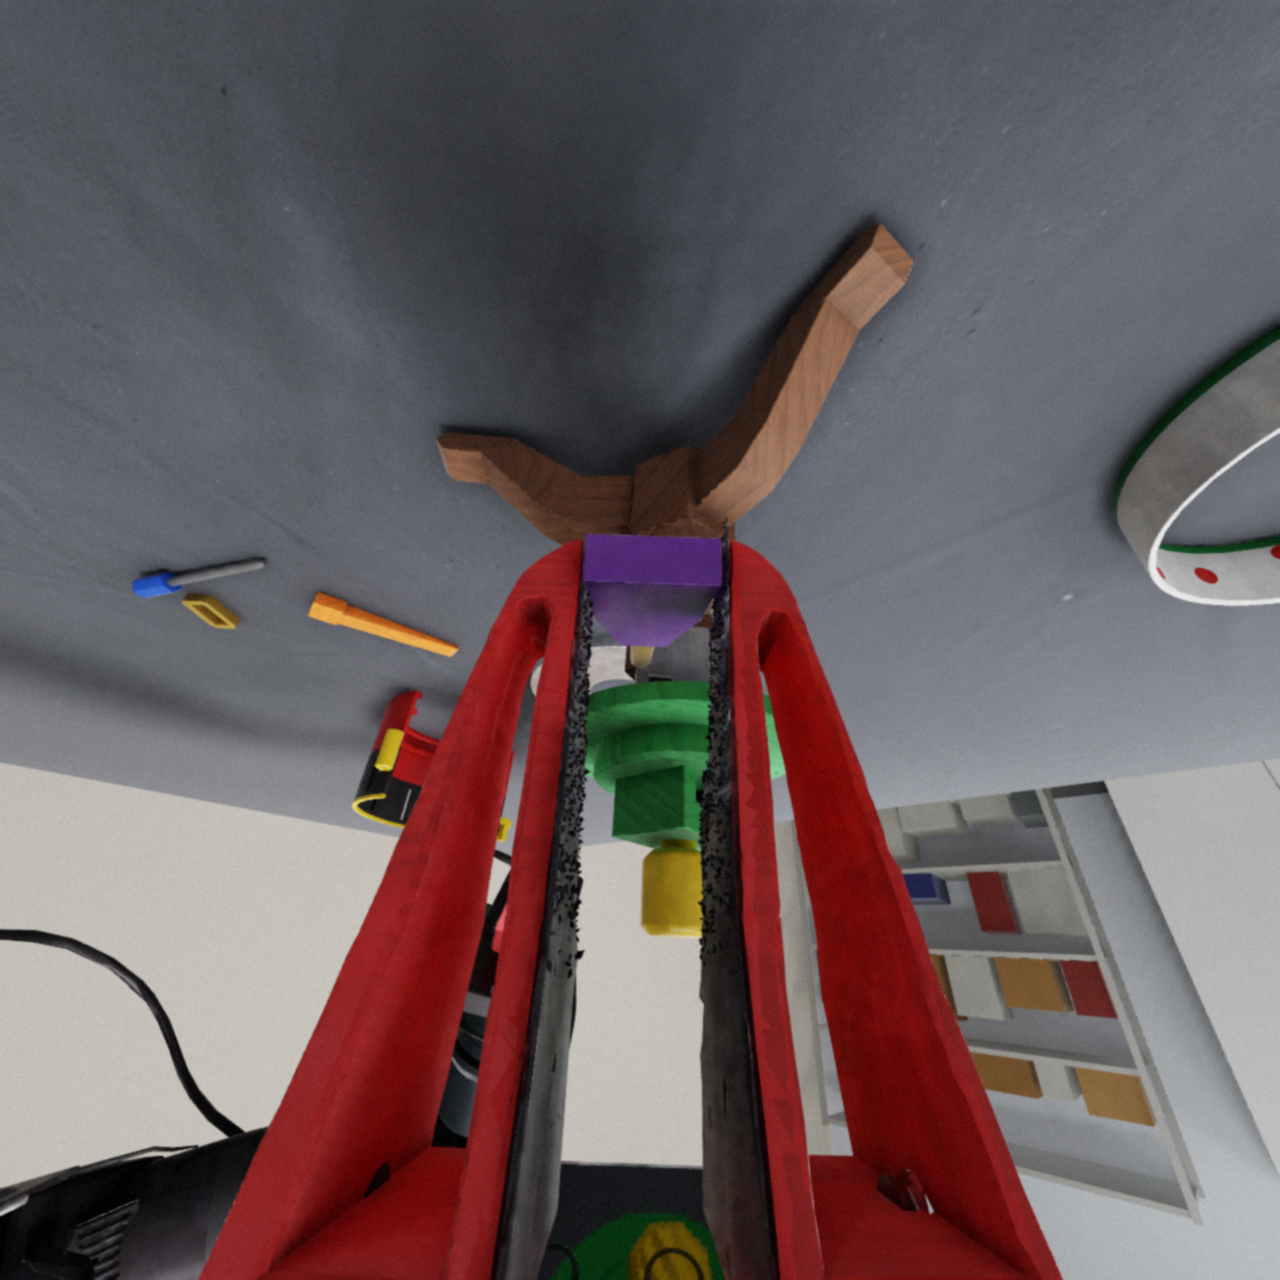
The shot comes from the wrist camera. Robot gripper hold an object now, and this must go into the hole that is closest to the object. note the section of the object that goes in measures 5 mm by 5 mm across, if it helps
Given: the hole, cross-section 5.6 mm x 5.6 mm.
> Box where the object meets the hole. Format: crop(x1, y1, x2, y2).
crop(550, 540, 760, 750)
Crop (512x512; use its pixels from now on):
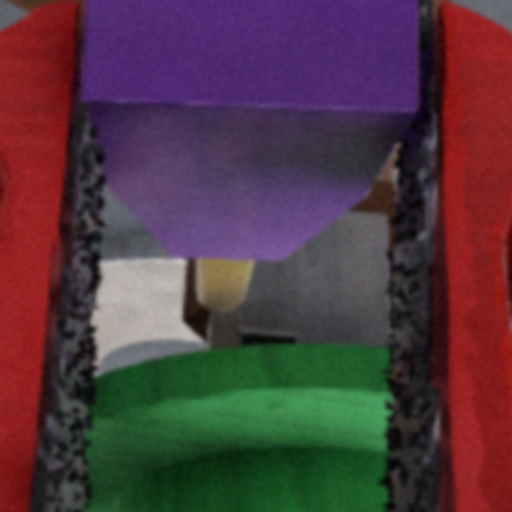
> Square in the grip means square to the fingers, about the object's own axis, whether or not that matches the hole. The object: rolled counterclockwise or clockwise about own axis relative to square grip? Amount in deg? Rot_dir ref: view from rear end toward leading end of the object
0.5° counterclockwise
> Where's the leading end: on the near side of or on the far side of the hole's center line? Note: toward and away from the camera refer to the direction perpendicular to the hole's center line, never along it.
Far side
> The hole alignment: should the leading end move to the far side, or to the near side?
Near side
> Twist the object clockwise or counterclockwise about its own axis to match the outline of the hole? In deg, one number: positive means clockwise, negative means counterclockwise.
+2.3
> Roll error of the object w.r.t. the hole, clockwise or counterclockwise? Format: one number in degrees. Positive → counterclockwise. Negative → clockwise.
+2.3
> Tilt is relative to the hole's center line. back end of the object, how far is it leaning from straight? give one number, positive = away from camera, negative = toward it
-21.1°
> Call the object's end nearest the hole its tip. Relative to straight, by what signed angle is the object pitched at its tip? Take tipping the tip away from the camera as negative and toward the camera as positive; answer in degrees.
-21.1°
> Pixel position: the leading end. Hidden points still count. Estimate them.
(220, 289)
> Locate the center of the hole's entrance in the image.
(268, 356)
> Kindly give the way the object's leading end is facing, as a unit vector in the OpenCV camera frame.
[-0.02, 0.19, 0.98]
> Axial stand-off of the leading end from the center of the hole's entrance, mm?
4.4 mm
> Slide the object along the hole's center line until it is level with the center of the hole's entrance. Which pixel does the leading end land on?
(217, 309)
